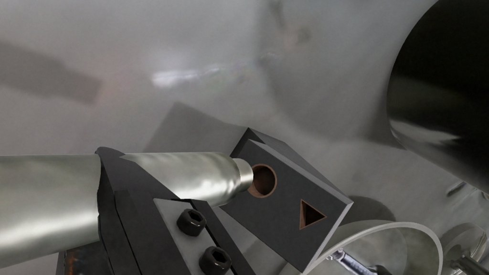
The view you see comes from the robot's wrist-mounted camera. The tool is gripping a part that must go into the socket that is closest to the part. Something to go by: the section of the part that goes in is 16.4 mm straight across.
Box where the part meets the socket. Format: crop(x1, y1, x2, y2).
crop(170, 90, 350, 270)
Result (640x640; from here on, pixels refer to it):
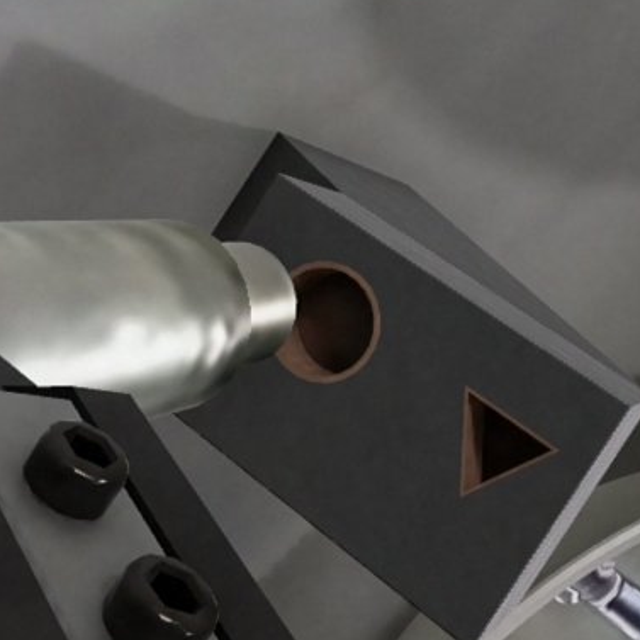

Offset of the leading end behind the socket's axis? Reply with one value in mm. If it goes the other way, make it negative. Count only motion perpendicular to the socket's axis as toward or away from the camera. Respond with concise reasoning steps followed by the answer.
Leading end at x=240, y=303, socket at x=322, y=321
Gap along the axis ≈ 35.4 mm
Pushed straight in, it lands at x=329, y=309
Its miss has a component of 6.6 px toward the viewer
Scale that way ≈ 5.86 px/mm
Offset = 6.6 / 5.86 = 1.1 mm
Answer: -1.1

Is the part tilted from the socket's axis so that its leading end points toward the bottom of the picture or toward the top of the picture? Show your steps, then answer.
Leading end at x=240, y=303
30 mm back along its center line: x=115, y=321
If it were straight, that would be at x=131, y=296
The difference has a component of 26.6 px toward the bottom of the picture
At about 8.96 px/mm, that's 26.6 / 8.96 = 3.0 mm
Its tail end leans asin(3.0 / 30) = 6° that way, so its leading end points toward the top of the picture
Answer: up

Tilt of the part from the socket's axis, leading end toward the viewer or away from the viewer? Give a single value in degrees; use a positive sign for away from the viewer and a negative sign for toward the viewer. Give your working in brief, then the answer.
If it were straight, the part would be seen about 24° from end-on
It's seen about 28° from end-on
Its tail end leans 28 - 24 = 4° away from the viewer, so its leading end points toward the viewer
Answer: -4
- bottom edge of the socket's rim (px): x=319, y=376
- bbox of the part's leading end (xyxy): [187, 242, 295, 365]
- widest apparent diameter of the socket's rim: 110 px
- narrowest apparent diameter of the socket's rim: 102 px
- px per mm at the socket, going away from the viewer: 5.9
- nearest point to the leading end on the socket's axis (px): x=231, y=317
